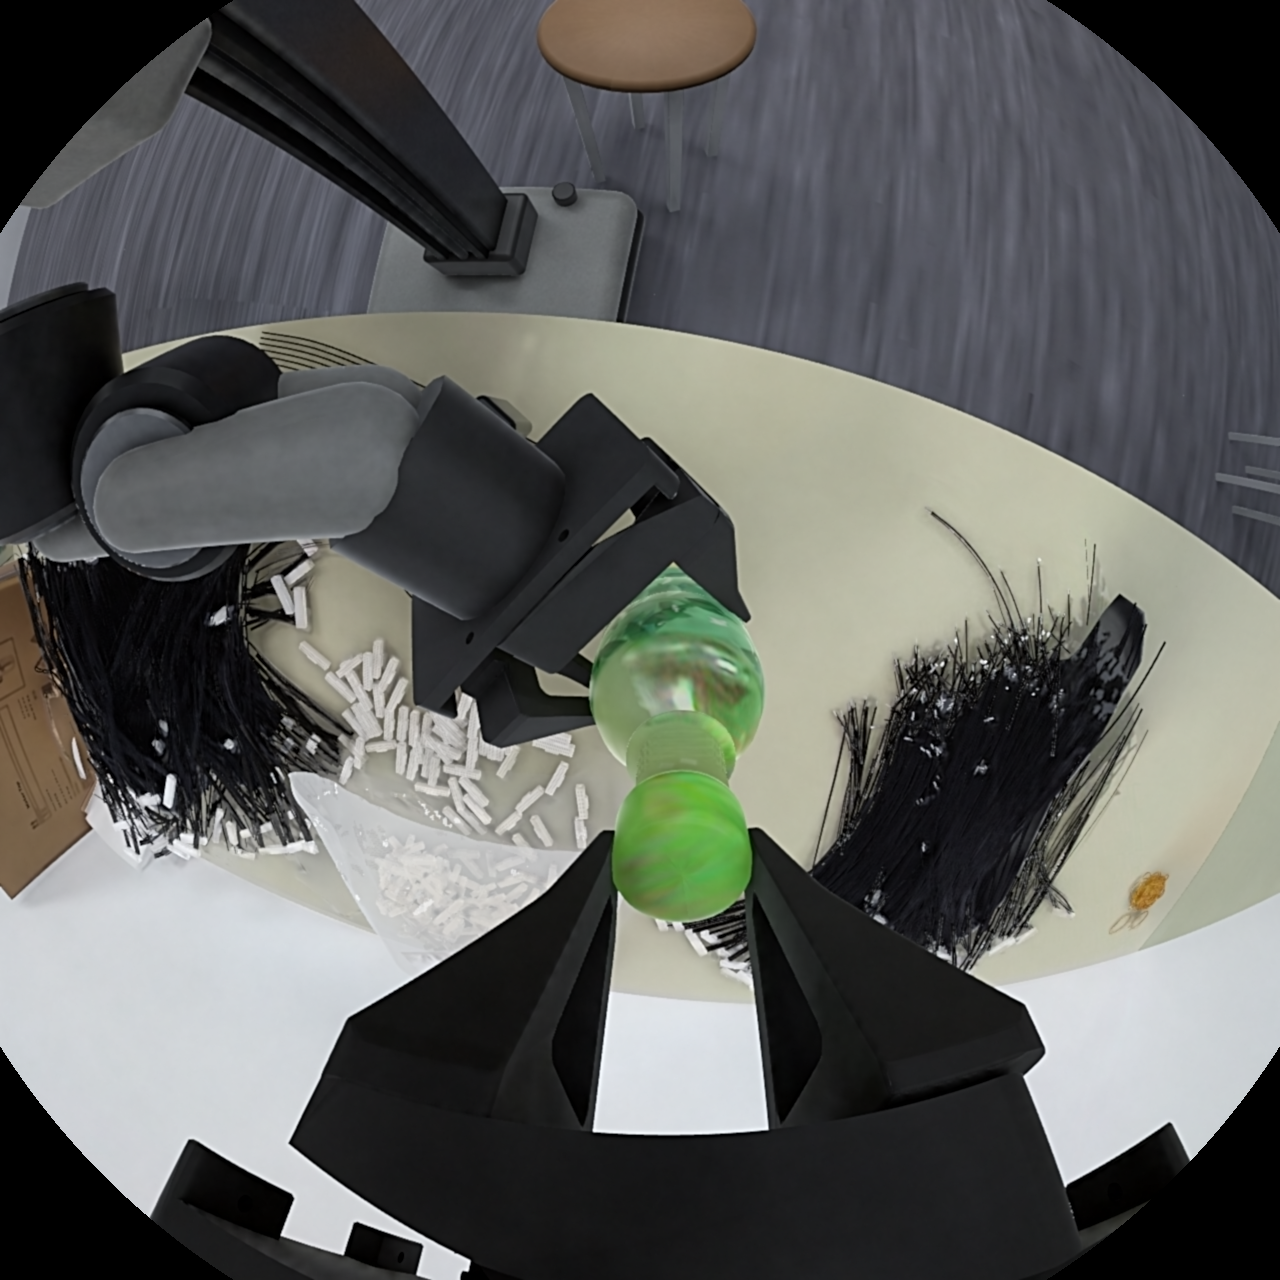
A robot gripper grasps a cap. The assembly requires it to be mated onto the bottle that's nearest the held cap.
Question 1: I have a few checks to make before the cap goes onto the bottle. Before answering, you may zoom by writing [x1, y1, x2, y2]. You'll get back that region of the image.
[540, 710, 750, 920]
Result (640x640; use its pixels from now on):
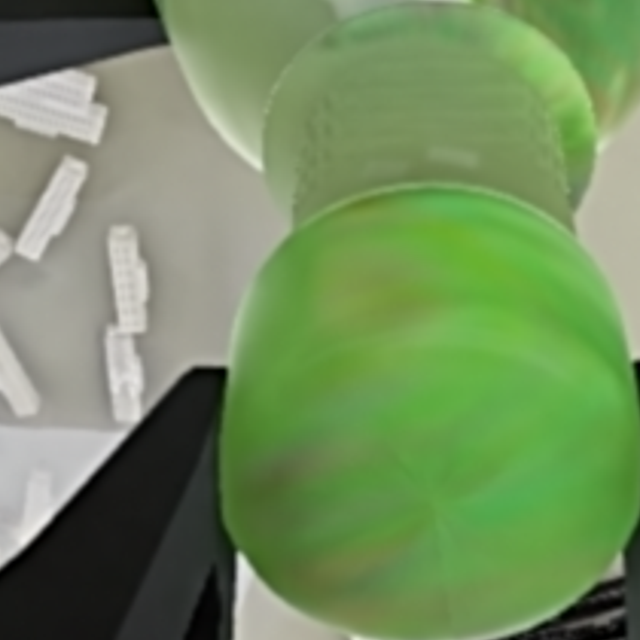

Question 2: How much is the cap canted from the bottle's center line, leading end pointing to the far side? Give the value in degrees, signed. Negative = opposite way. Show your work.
If it were straight, the cap would be seen about 40° from end-on
It's seen about 33° from end-on
Its rear end leans 40 - 33 = 7° to the near side, so its leading end points to the far side
=> +7

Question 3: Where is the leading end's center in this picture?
[427, 349]

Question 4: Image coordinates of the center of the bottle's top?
[434, 266]

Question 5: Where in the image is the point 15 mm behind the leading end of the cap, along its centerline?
[431, 464]

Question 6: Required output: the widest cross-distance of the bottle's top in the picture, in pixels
291 px

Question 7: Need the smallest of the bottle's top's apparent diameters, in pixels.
228 px

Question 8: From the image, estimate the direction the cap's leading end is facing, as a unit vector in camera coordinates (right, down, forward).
[0.05, -0.22, 0.98]

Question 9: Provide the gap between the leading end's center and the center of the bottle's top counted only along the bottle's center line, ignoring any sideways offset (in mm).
11.2 mm

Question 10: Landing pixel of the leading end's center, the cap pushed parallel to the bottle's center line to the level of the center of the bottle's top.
[426, 264]

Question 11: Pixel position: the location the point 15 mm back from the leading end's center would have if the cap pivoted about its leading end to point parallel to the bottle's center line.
[429, 484]
